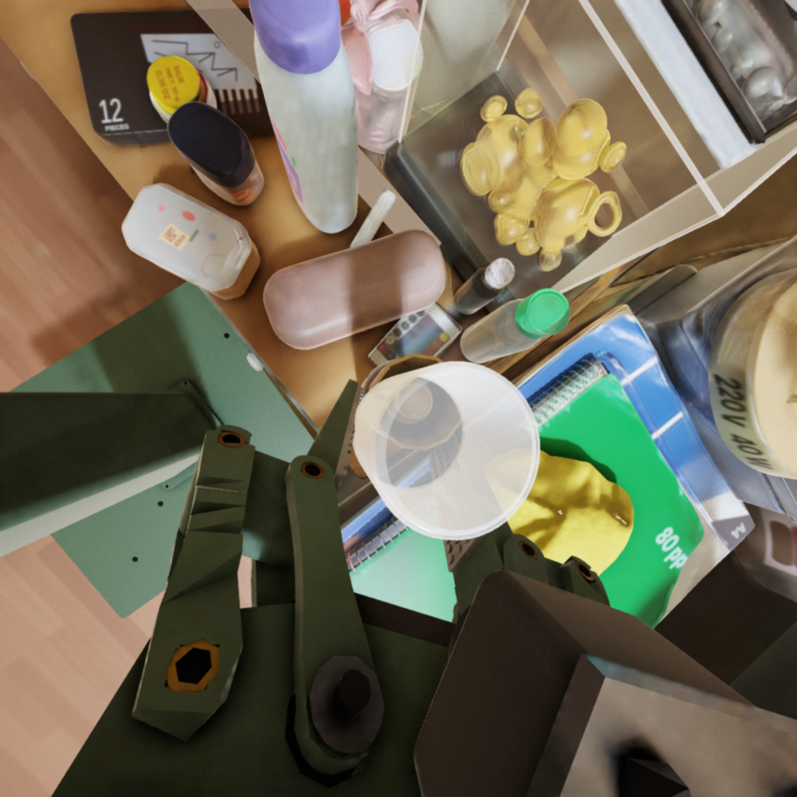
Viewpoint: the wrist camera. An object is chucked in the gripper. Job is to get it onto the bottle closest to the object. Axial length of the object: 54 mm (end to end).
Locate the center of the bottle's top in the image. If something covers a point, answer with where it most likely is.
[419, 402]

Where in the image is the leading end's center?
[410, 431]

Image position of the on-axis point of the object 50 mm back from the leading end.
[457, 449]

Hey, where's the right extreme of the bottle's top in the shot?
[466, 402]

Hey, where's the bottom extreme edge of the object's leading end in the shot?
[410, 490]

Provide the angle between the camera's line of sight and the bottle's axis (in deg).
11.0 deg

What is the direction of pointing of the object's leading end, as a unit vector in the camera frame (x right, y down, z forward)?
[-0.21, 0.00, 0.98]

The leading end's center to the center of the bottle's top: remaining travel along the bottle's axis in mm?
Unclear from nearly end-on: probably 2 to 17 mm. A side view would settle it.

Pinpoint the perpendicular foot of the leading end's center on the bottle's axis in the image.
[421, 402]

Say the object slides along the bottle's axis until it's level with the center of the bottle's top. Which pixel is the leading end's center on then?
[408, 430]

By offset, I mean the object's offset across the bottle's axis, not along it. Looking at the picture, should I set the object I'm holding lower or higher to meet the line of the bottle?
higher

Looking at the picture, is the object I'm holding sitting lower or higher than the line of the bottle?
lower

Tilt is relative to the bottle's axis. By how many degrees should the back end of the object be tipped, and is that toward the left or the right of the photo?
4.9°, toward the left.

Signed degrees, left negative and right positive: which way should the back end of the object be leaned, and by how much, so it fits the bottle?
-4.9°

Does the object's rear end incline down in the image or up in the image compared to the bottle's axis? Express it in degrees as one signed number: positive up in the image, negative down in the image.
+1.3

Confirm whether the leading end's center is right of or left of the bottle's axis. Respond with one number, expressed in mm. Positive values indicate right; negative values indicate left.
-4.6

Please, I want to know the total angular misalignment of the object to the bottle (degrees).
5.1 deg
